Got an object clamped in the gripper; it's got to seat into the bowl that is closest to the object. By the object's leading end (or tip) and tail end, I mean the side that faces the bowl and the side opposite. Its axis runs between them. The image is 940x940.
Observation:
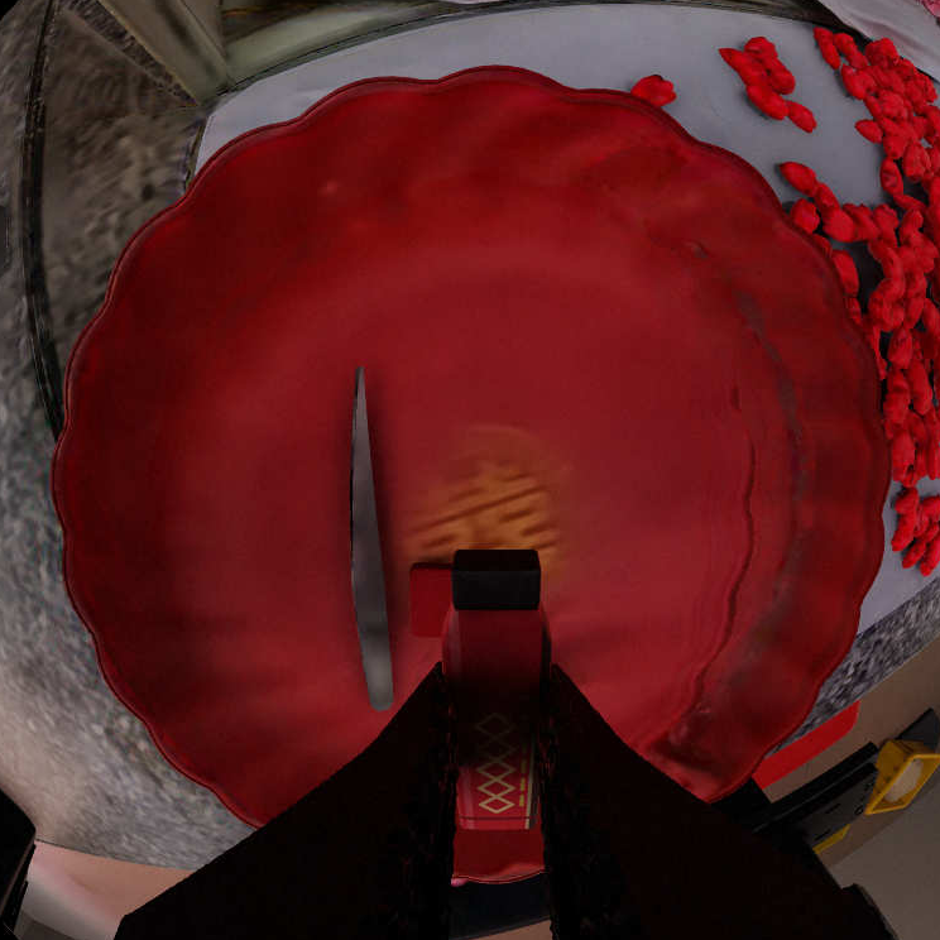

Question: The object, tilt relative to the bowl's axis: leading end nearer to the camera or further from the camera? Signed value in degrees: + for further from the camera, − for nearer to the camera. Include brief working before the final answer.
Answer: If it were straight, the object would be seen about 41° from end-on
It's seen about 47° from end-on
Its tail end leans 47 - 41 = 6° further from the camera, so its leading end points nearer to the camera
Answer: -6

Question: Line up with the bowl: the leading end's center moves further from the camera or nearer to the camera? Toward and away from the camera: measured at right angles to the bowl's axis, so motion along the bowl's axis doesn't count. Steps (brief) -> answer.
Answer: Leading end at x=497, y=709, bowl at x=501, y=607
Gap along the axis ≈ 21.6 mm
Pushed straight in, it lands at x=488, y=653
Its miss has a component of 42.8 px further from the camera
Scale that way ≈ 3.54 px/mm
Offset = 42.8 / 3.54 = 12.1 mm
Answer: nearer

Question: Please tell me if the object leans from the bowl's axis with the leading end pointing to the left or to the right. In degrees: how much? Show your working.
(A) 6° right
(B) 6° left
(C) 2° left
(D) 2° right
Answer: Leading end at x=497, y=709
10 mm back along its center line: x=497, y=746
If it were straight, that would be at x=502, y=742
The difference has a component of 6.0 px to the left
At about 5.37 px/mm, that's 6.0 / 5.37 = 1.1 mm
Its tail end leans asin(1.1 / 10) = 6° that way, so its leading end points to the right
Answer: A
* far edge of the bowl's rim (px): x=550, y=869
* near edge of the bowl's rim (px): x=423, y=82
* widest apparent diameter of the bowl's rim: 823 px
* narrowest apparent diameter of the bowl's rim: 789 px
